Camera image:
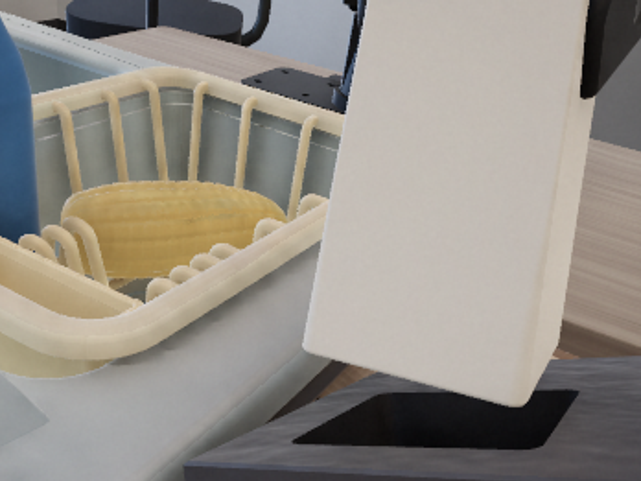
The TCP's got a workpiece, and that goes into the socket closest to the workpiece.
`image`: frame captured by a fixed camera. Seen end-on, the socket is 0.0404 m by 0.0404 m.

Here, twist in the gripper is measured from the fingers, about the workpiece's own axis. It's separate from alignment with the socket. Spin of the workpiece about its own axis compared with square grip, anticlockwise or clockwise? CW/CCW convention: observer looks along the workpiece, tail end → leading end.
Anticlockwise

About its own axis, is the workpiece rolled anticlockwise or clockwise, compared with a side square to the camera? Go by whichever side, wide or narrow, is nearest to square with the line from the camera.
Clockwise

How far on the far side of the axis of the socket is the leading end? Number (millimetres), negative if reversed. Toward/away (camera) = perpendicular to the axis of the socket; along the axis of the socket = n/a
-0.3

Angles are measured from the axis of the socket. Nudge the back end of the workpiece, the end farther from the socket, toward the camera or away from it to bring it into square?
Away from it

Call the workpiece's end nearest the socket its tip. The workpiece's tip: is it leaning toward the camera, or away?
away

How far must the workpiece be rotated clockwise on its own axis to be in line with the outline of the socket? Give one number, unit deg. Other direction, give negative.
2

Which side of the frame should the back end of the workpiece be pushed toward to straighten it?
Left

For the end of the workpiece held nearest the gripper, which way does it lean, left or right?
right

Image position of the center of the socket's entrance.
(441, 415)

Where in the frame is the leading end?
(435, 350)

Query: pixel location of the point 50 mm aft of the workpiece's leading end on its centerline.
(490, 32)

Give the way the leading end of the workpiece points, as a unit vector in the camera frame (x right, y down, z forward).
[-0.07, 0.92, 0.39]

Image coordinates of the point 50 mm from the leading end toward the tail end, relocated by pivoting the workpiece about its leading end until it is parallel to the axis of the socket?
(405, 51)

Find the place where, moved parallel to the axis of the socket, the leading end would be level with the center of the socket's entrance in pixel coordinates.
(442, 415)
